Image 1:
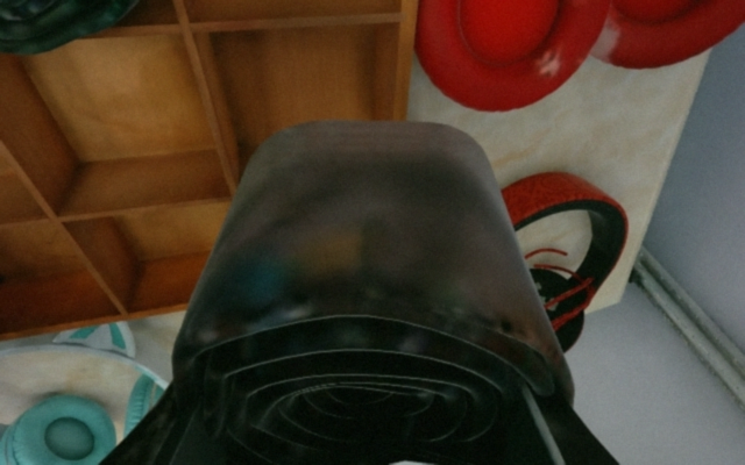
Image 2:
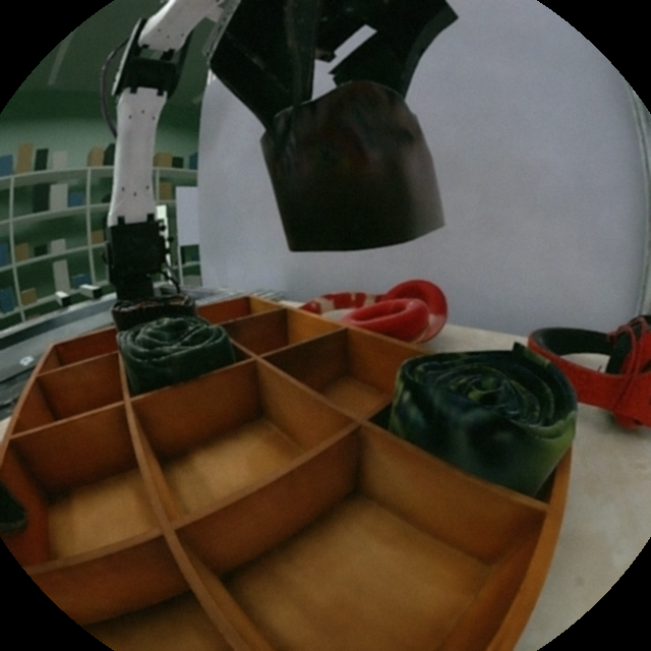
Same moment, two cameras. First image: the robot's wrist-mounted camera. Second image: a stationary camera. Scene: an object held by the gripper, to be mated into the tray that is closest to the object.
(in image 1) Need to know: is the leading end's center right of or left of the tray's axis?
right
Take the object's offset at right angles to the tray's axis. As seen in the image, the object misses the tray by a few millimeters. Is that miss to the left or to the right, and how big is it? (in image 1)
To the right, 10.6 mm
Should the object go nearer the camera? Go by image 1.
Yes
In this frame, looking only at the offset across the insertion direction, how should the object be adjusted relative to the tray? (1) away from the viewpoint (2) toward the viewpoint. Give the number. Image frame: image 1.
2
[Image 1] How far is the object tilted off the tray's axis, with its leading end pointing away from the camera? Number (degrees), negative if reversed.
5
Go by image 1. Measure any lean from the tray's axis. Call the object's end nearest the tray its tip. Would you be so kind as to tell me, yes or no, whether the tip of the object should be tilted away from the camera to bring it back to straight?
No
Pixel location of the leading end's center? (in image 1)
(367, 226)
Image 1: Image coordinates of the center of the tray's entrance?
(309, 118)
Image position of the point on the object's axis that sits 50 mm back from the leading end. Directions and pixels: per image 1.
(367, 356)
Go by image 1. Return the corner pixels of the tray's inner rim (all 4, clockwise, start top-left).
(192, 32), (400, 21), (388, 176), (236, 195)
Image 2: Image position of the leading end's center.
(366, 233)
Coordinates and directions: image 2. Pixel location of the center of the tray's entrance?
(352, 358)
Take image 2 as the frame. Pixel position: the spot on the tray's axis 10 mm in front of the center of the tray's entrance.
(352, 343)
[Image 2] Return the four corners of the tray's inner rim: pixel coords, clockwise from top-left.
(260, 357), (348, 327), (440, 357), (359, 418)
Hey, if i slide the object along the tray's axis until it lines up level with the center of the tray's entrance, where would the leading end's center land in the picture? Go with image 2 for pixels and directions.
(362, 353)
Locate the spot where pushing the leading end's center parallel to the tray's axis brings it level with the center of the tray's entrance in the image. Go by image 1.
(332, 115)
